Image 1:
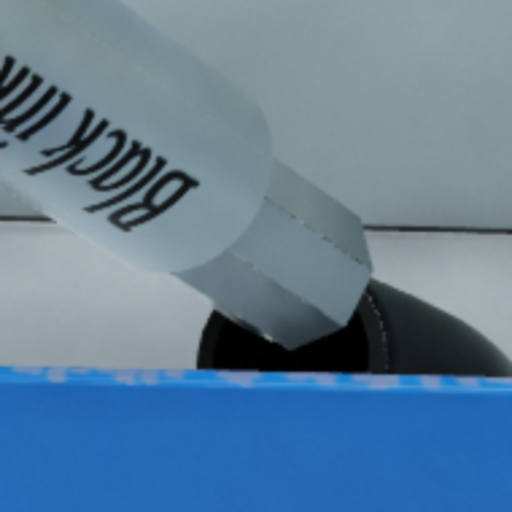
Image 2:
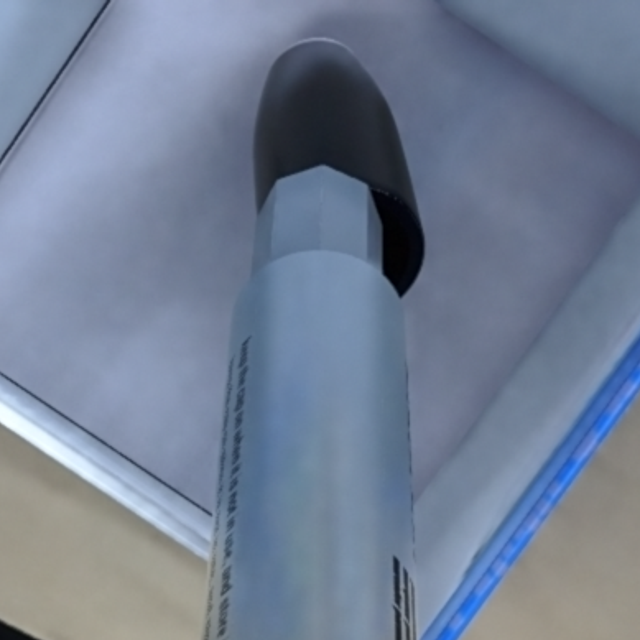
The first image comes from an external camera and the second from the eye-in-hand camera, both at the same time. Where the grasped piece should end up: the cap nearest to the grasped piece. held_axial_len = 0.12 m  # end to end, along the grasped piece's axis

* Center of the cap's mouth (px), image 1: (290, 361)
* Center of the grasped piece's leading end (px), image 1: (301, 272)
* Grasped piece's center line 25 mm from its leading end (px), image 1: (186, 196)
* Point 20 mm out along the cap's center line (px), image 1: (200, 327)
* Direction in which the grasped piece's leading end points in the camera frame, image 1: [0.43, 0.31, 0.85]
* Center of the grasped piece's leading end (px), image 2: (318, 222)
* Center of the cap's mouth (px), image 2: (343, 256)
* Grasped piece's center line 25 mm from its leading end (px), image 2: (315, 320)
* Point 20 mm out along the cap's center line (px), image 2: (357, 343)
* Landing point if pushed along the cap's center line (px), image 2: (316, 206)
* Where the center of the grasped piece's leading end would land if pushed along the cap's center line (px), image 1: (319, 279)
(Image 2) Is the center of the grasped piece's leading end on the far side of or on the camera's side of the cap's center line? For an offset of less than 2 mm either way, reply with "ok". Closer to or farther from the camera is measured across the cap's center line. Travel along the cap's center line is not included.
Camera's side
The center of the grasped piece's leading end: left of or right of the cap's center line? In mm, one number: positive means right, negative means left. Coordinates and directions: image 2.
-2.5
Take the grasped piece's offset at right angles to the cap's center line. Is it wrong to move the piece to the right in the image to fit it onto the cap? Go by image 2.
No
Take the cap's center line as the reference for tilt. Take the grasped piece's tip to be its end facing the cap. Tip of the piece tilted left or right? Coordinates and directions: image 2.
Right
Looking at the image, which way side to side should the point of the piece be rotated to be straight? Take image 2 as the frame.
Left
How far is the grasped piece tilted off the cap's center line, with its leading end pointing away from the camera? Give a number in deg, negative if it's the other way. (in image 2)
5
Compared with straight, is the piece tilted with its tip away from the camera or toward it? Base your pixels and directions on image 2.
It's tilted with its tip away from the camera.
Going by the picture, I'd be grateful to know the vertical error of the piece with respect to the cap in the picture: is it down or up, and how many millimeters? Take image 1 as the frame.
Up, 8.8 mm
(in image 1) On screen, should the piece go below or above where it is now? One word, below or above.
below
